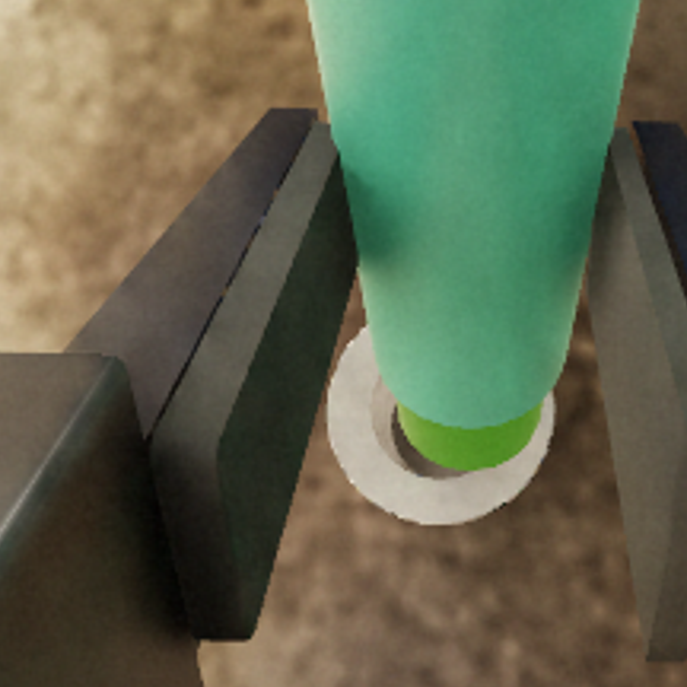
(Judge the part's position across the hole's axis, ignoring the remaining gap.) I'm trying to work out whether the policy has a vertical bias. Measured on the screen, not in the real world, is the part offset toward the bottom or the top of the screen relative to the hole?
Bottom
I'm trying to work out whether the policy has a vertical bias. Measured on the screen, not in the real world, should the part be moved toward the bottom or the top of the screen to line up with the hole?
Top
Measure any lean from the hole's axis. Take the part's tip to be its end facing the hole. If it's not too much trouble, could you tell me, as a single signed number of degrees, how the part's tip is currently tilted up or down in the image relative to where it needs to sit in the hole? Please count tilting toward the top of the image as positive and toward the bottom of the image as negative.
-20.0°
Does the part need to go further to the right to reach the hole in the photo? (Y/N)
N
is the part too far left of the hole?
no
